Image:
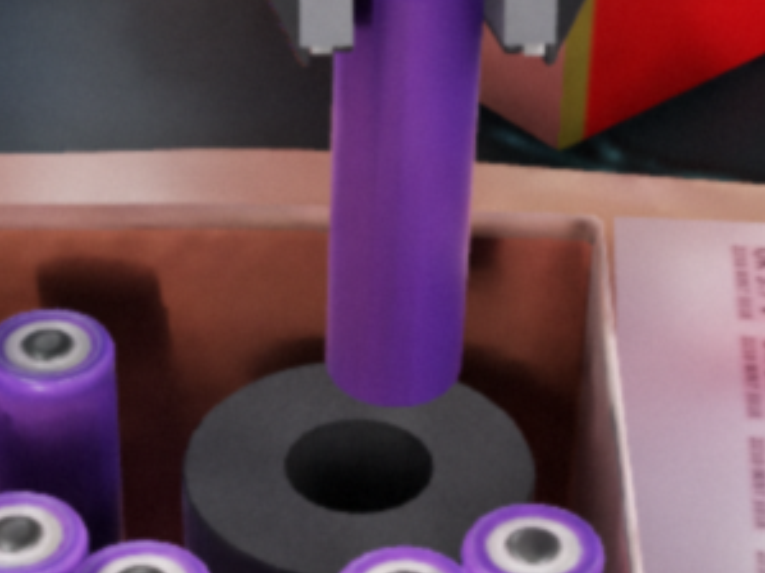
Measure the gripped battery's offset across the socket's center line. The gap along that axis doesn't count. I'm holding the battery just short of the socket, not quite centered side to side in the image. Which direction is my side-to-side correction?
Leftward.
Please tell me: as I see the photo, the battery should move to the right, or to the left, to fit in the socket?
To the left
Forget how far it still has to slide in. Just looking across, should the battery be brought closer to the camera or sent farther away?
farther away
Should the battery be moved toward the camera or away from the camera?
away from the camera
